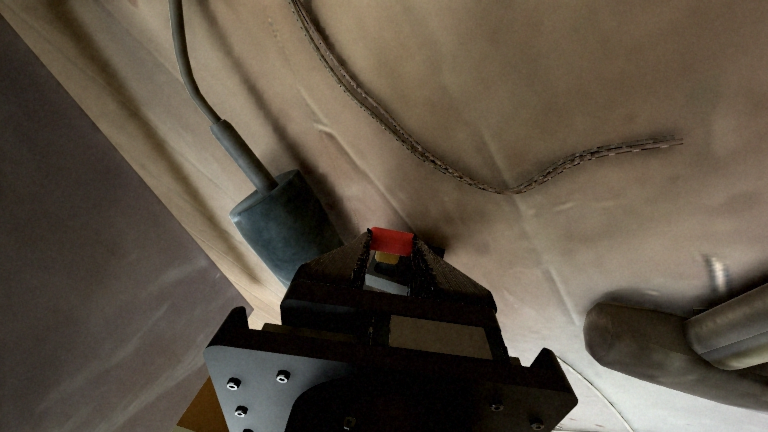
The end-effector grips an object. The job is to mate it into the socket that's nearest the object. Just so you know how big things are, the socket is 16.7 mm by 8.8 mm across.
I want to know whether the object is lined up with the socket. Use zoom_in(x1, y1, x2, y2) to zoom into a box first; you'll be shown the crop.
zoom_in(330, 190, 430, 290)
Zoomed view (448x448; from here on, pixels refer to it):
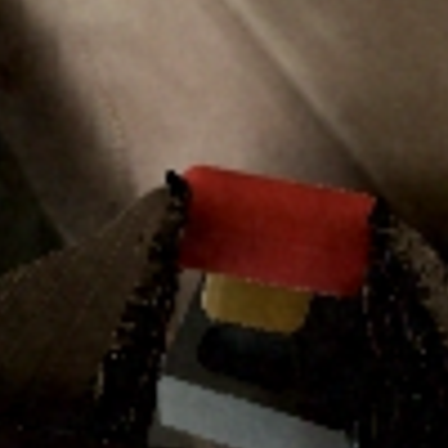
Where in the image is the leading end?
(253, 310)
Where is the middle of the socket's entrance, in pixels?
(249, 356)
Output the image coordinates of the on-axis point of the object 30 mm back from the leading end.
(278, 207)
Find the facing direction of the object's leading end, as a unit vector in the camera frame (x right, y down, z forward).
[-0.11, 0.59, 0.80]
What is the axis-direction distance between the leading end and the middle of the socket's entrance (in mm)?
11 mm
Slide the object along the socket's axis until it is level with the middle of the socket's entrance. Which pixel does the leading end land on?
(252, 346)
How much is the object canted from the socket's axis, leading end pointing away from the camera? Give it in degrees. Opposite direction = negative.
5
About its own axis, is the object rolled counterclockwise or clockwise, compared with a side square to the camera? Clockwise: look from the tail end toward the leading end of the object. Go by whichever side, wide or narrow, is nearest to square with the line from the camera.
counterclockwise
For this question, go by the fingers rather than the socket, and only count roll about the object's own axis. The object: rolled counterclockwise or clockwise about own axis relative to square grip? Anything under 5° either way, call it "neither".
neither
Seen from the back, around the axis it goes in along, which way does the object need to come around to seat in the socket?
Clockwise
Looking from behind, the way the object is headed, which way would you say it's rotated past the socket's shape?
Counterclockwise.
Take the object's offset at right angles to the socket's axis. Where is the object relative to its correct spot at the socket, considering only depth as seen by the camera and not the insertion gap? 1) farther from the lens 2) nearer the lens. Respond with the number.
1
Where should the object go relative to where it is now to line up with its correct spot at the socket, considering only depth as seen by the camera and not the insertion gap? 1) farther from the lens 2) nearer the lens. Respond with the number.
2
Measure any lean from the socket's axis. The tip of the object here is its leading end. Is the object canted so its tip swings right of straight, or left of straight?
Left
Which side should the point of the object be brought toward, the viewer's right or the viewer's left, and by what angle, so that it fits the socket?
The viewer's right, 6°
